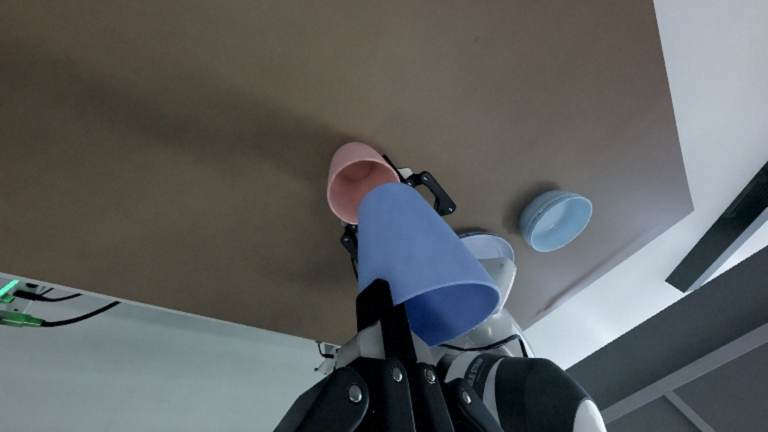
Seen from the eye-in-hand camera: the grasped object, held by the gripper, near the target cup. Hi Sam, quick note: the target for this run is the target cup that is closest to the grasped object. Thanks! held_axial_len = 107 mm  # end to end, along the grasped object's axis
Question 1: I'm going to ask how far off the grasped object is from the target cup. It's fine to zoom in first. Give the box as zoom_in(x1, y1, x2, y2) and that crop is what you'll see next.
zoom_in(270, 80, 530, 340)
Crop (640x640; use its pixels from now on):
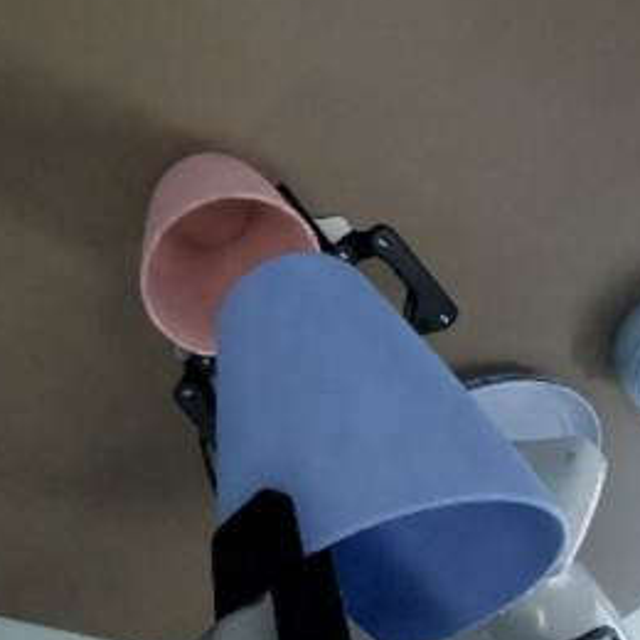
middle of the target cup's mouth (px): (234, 281)
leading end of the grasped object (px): (293, 313)
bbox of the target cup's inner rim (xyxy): [145, 198, 316, 353]
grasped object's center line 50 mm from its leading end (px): (333, 416)
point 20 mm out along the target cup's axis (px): (242, 304)
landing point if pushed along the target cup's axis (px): (267, 259)
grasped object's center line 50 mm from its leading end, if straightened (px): (334, 398)
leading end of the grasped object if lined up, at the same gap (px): (254, 338)
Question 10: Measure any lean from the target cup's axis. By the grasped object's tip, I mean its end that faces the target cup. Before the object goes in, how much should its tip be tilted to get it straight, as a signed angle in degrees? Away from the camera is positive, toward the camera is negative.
+9°
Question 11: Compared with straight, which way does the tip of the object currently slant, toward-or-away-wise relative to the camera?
Toward the camera
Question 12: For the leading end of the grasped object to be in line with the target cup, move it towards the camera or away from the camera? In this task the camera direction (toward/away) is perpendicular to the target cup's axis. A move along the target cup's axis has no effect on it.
away
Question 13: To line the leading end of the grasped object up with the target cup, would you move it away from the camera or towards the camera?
away
